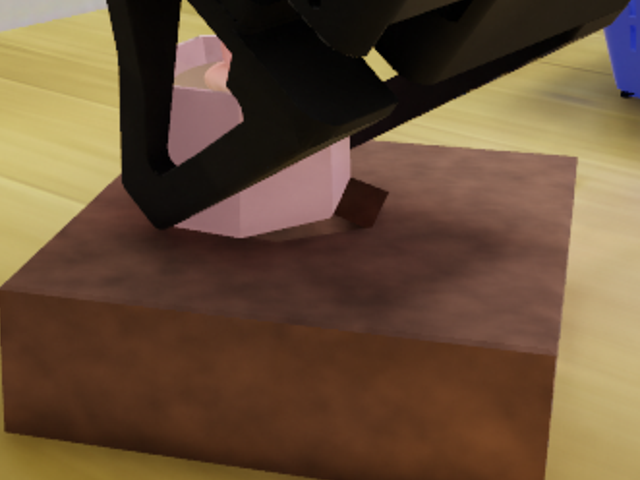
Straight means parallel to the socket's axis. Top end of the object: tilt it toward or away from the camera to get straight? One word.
away
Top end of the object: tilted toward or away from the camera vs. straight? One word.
toward
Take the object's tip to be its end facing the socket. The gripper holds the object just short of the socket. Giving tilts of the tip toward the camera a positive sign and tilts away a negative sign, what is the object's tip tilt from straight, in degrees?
-4°
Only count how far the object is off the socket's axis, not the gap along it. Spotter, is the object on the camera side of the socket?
Yes
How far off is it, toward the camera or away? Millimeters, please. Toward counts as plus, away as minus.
+4.0 mm
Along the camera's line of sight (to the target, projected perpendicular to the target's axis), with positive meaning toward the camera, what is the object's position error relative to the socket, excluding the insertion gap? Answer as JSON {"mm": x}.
{"mm": 4.0}
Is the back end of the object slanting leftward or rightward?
It slants leftward.
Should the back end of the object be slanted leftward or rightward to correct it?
It should be slanted rightward.
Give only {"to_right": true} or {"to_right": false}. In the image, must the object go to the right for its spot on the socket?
{"to_right": true}
